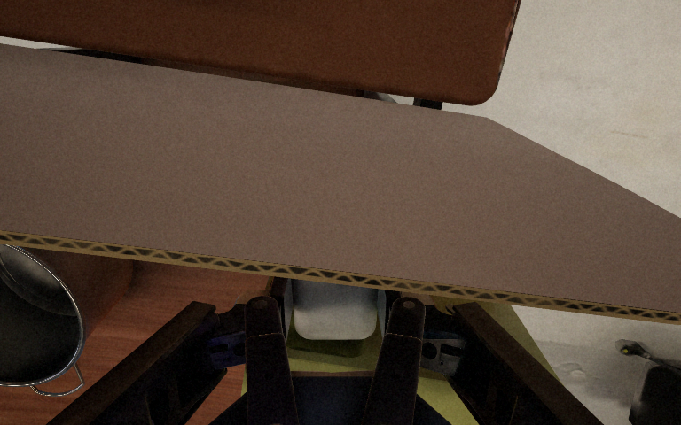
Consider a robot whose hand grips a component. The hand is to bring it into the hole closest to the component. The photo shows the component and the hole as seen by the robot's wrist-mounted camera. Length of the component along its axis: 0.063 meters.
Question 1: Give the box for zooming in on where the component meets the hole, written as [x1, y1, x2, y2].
[250, 235, 440, 425]
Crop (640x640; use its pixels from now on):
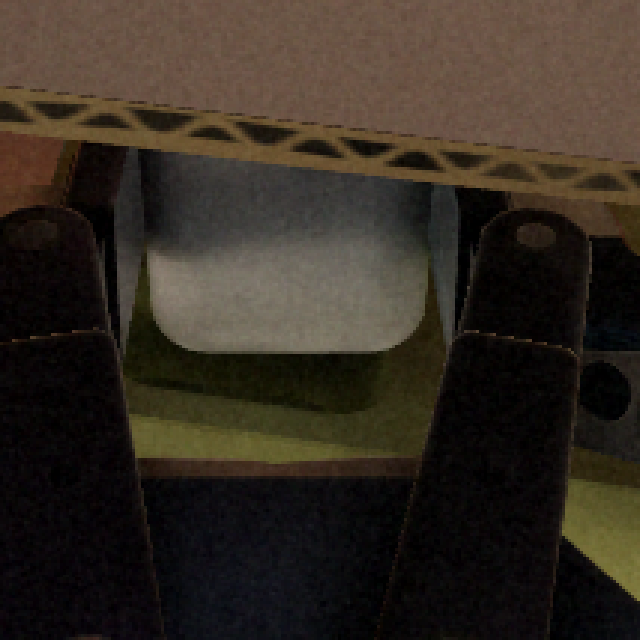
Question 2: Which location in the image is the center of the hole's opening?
[246, 335]
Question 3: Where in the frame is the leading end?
[288, 289]
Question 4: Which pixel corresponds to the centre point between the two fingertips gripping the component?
[288, 124]
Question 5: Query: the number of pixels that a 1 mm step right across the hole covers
6.9
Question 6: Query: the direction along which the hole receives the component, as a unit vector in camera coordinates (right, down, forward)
[-0.19, 0.91, 0.37]
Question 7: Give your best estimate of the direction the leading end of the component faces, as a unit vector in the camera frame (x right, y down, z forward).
[0.00, 0.81, 0.58]
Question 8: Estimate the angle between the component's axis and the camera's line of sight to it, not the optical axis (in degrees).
40
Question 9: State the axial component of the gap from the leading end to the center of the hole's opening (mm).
7.8
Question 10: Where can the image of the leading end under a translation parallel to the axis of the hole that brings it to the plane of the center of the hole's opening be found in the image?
[278, 331]
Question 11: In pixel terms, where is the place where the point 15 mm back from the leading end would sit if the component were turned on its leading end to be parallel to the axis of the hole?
[308, 202]
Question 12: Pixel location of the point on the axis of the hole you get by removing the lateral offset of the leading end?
[256, 292]
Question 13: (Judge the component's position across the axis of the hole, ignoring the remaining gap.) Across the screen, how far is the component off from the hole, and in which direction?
4.3 mm to the right
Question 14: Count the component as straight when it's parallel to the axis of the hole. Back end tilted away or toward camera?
toward
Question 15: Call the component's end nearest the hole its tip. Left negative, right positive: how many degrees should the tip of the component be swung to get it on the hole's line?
-9°
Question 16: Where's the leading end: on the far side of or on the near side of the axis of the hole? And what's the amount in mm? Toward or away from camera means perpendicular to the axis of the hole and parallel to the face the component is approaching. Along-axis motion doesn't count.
2.4 mm to the far side
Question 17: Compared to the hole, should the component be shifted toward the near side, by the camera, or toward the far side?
Toward the near side, 2.4 mm.
